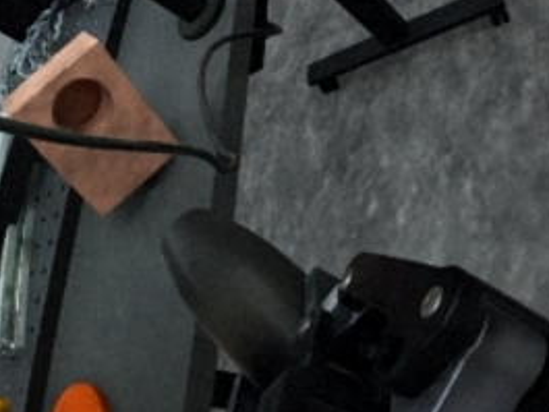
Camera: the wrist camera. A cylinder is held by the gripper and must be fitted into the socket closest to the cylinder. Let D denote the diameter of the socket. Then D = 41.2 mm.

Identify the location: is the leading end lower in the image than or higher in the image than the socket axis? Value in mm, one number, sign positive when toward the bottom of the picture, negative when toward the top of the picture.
1.8
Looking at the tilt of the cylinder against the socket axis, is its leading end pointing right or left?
Left
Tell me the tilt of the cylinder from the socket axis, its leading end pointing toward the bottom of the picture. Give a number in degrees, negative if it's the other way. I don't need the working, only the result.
-14.9
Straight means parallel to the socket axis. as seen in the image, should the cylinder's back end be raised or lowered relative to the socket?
it should be raised.
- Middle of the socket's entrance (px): [83, 109]
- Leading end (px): [184, 232]
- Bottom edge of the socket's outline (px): [85, 140]
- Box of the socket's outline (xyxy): [51, 78, 113, 140]
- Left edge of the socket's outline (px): [51, 114]
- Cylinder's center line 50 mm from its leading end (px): [271, 320]
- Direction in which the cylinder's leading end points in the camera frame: [-0.60, -0.53, 0.60]
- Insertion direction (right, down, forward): [-0.43, -0.35, 0.84]
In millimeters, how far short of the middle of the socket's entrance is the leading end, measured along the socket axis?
Hard to tell from this far: probably 149 to 186 mm. A closer look would settle it.
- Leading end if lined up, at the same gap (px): [190, 226]
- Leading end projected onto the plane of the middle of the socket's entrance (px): [79, 112]
